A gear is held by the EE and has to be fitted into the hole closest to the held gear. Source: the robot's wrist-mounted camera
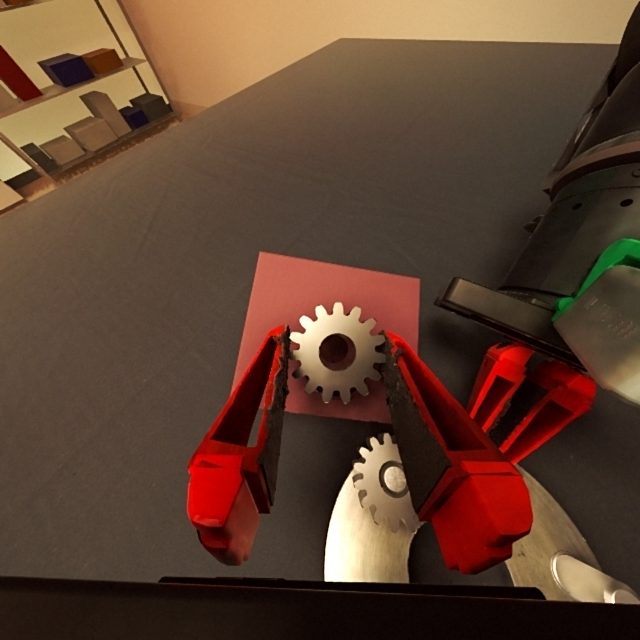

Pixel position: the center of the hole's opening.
(341, 359)
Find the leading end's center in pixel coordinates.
(333, 348)
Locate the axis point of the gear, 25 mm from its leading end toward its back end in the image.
(337, 352)
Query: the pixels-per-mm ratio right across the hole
1.7
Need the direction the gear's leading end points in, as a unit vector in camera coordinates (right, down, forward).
[0.01, 0.08, 1.00]
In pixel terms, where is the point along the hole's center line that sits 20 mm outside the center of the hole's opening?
(350, 358)
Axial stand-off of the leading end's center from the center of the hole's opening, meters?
Hard to tell when looking along the axis: about 0.0040 to 0.0170 m. A look from the side would settle it.
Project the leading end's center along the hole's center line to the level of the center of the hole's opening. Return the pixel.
(331, 349)
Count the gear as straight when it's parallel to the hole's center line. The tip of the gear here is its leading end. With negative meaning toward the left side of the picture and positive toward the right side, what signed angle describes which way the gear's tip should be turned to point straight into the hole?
-6.7°
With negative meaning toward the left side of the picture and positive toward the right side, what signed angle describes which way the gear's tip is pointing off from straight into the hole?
+6.7°
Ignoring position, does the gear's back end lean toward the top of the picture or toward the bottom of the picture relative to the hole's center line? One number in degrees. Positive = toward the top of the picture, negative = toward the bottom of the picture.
-7.1
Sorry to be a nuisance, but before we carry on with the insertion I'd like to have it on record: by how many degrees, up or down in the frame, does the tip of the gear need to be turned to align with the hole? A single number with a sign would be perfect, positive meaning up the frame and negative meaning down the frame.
-7.1°
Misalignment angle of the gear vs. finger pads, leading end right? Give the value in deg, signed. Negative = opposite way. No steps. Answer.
0.2
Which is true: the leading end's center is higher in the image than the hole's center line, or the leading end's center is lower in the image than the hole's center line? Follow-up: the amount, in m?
higher, 0.0056 m
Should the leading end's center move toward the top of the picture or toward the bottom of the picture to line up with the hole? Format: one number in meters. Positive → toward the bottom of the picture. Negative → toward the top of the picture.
0.0056
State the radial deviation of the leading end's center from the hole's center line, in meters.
0.0079 m
